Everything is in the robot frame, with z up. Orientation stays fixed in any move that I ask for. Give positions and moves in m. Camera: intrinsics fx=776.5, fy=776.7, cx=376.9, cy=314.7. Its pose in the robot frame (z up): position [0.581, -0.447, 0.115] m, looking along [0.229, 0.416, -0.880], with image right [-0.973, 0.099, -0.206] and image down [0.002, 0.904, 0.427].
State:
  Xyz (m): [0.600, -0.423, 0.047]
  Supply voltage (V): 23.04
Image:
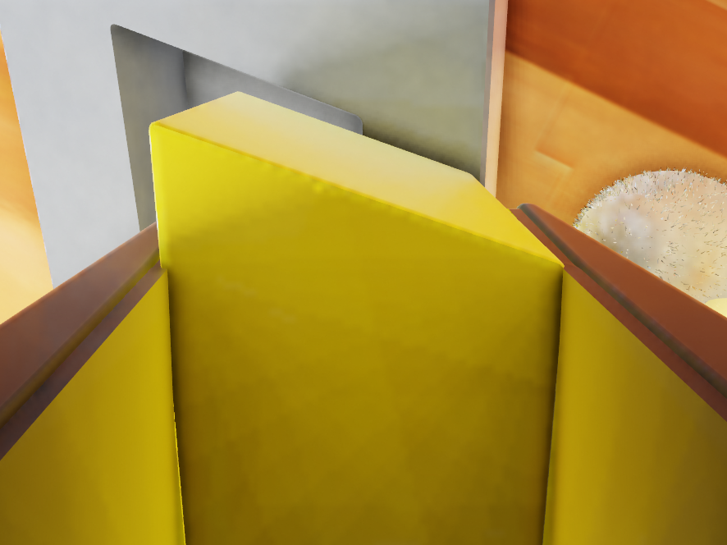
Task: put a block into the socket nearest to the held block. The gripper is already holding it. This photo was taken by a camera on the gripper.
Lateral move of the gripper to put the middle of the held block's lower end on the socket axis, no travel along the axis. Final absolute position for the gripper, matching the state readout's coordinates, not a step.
[0.615, -0.429, 0.047]
